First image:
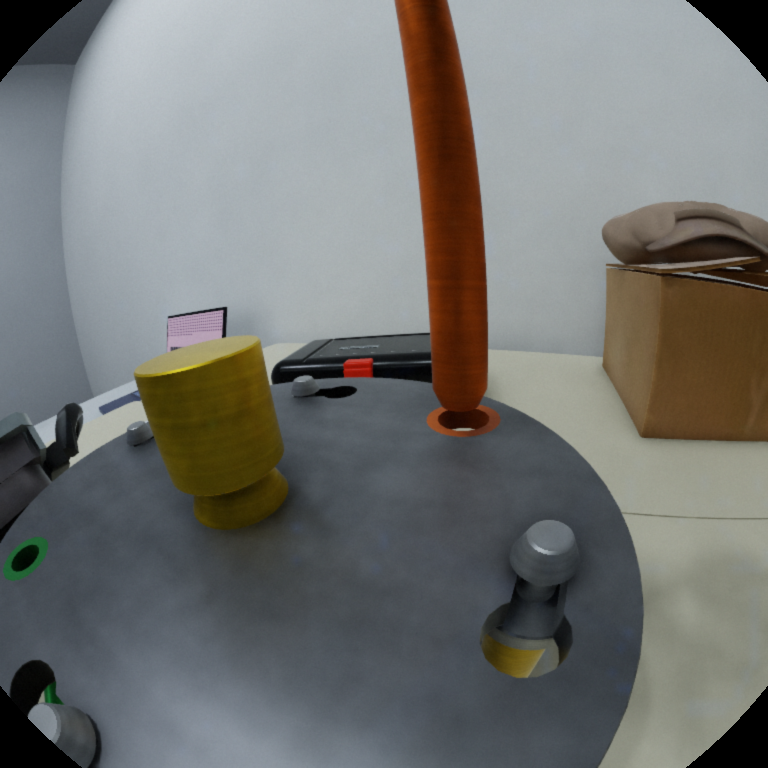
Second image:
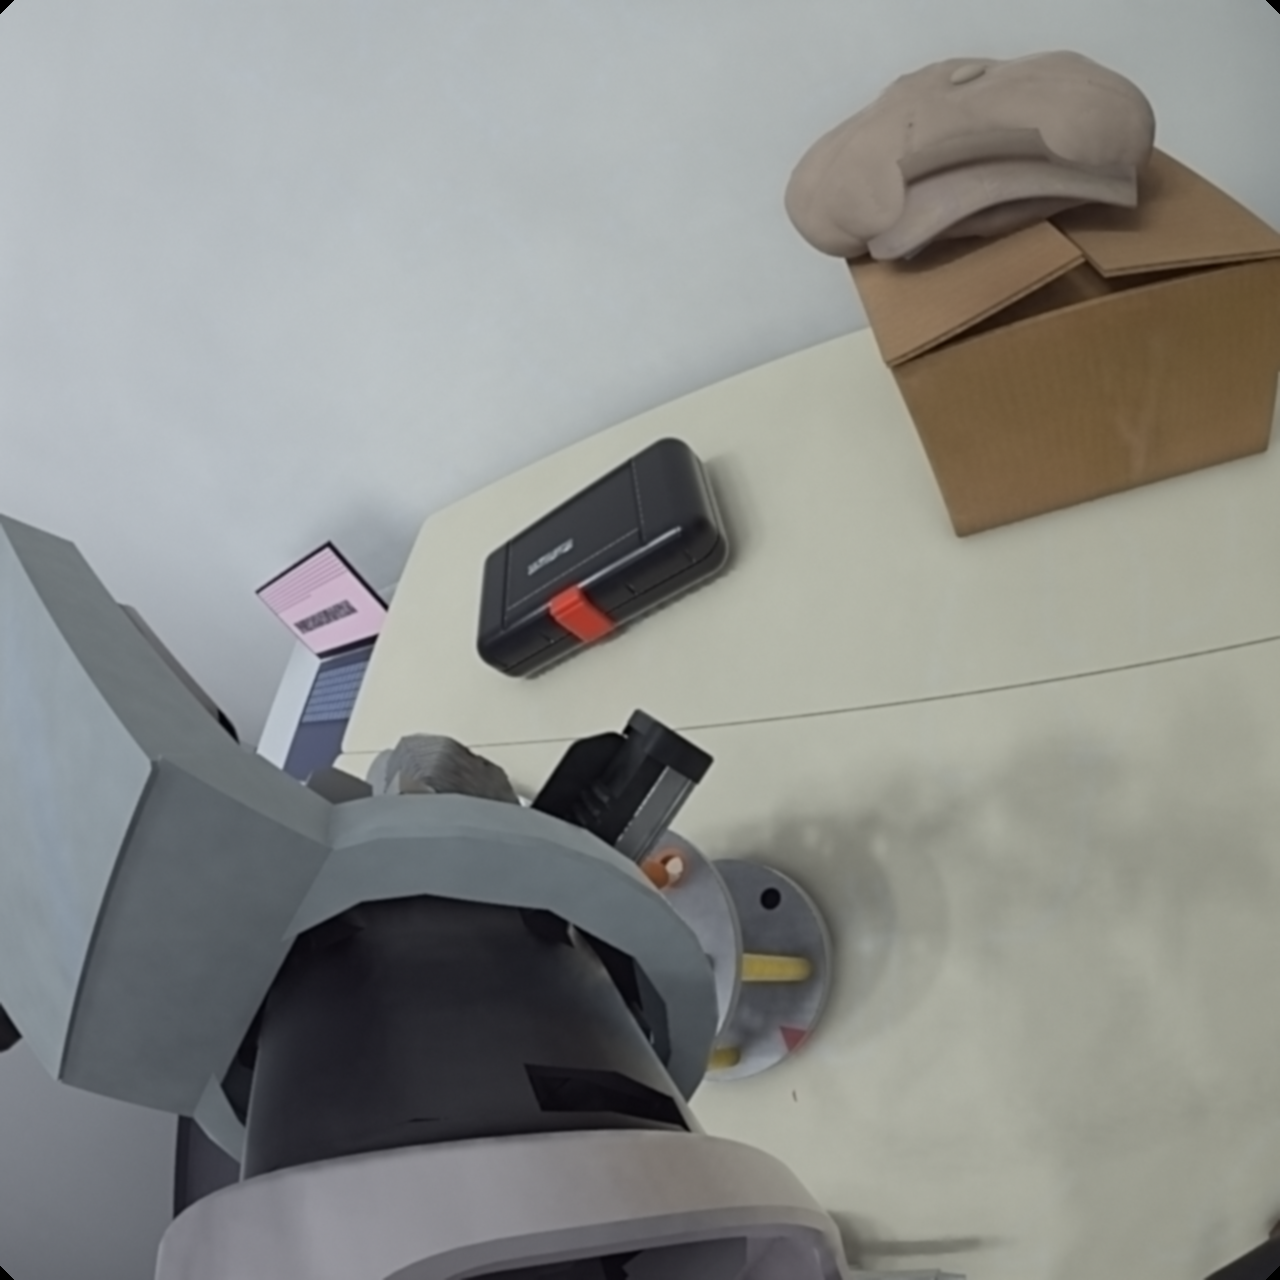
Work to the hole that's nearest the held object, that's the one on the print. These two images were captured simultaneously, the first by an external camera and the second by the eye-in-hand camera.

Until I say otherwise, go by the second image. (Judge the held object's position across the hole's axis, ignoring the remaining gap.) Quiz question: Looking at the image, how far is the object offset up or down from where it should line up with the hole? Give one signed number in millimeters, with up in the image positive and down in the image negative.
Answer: -5 mm

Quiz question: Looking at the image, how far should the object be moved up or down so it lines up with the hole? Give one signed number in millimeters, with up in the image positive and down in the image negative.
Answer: +5 mm

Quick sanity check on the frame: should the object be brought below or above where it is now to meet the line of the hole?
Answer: Above

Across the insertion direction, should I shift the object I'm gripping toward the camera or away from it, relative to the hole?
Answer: I should shift it away from the camera.
